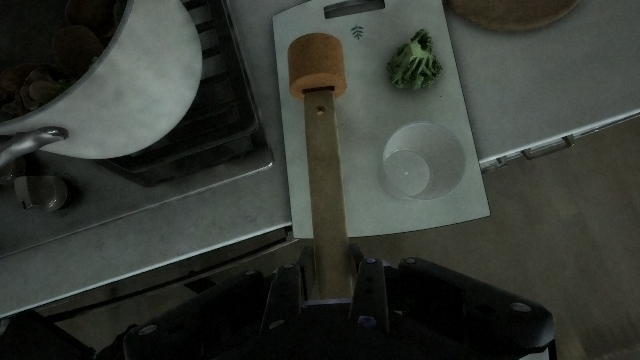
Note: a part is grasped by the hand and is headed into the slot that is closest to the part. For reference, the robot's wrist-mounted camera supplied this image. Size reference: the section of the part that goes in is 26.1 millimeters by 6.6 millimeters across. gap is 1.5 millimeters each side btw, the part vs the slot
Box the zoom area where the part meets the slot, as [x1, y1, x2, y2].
[250, 70, 410, 230]
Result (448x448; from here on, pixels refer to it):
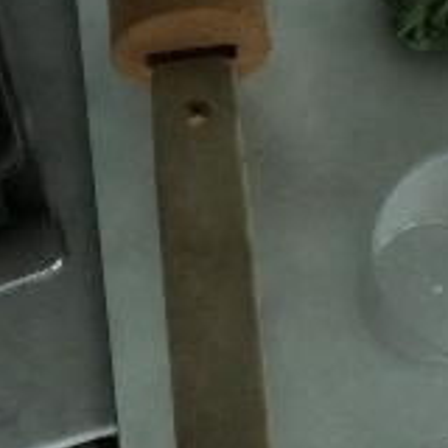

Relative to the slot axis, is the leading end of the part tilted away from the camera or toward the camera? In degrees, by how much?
Away, 9 degrees
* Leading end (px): (191, 63)
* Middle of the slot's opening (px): (190, 56)
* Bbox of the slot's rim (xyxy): [141, 42, 238, 69]
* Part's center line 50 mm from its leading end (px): (203, 210)
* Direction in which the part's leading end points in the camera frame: [-0.07, -0.95, 0.32]
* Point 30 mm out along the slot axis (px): (197, 148)
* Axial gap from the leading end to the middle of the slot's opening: 3.7 mm
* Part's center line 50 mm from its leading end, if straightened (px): (203, 220)
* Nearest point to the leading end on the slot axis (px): (191, 67)
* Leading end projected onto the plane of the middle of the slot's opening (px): (190, 52)
